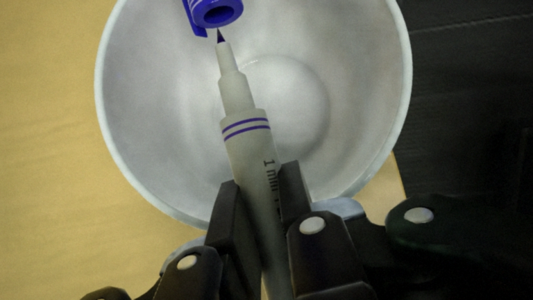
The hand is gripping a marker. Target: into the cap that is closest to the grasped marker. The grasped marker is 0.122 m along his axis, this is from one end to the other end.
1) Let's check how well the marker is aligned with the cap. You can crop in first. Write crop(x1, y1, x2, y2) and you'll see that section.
crop(150, 0, 260, 110)
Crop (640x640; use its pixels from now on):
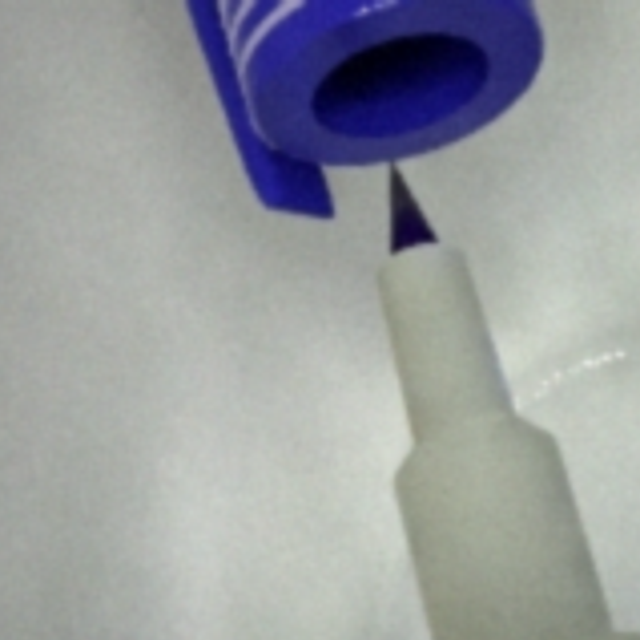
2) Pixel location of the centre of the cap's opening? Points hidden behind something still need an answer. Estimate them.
(400, 87)
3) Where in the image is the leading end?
(388, 153)
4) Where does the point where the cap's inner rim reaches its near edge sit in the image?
(387, 40)
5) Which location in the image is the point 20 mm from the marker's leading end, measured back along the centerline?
(472, 451)
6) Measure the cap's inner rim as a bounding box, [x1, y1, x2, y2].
[311, 33, 489, 137]
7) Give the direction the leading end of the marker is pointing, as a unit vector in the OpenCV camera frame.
[-0.27, -0.94, 0.20]
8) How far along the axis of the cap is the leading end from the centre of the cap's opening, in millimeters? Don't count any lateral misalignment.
3 mm
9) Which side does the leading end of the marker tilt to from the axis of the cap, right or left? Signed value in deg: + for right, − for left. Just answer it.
1
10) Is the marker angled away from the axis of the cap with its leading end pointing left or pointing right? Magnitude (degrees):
1° right
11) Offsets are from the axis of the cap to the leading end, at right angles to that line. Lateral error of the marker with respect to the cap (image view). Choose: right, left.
Left
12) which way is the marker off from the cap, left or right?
left
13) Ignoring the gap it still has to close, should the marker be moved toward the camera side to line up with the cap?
Yes
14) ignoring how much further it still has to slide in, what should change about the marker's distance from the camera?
make it closer
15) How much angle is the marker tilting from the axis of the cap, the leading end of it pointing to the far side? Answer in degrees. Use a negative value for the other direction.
6
